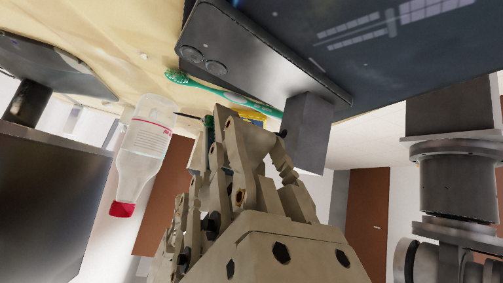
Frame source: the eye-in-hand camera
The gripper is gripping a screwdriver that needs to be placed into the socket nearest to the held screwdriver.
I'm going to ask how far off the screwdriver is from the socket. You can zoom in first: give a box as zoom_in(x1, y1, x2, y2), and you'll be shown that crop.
zoom_in(230, 100, 330, 200)
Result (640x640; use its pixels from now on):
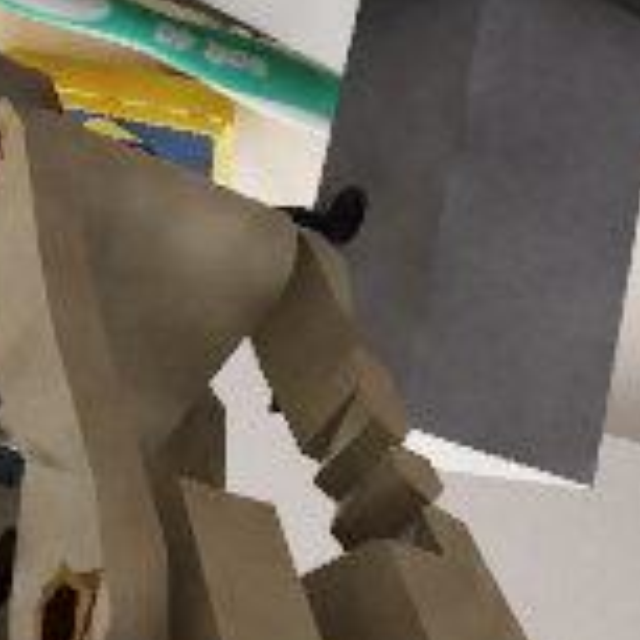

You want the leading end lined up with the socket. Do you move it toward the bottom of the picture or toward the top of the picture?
up

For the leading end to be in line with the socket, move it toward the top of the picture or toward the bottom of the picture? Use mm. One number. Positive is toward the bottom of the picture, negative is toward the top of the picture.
-5.3

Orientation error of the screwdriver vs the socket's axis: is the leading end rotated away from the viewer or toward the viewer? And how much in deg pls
13° away

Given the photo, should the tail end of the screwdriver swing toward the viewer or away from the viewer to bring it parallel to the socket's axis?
away

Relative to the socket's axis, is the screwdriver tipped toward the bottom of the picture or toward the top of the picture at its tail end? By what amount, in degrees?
6° down
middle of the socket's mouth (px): [345, 215]
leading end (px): [312, 237]
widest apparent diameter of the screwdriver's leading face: 57 px
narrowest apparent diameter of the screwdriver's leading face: 41 px
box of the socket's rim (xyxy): [324, 185, 366, 245]
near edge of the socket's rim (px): [362, 222]
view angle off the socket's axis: 55°
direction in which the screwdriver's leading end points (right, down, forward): [0.76, 0.14, 0.63]
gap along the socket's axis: 2.4 mm
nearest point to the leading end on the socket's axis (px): [333, 210]
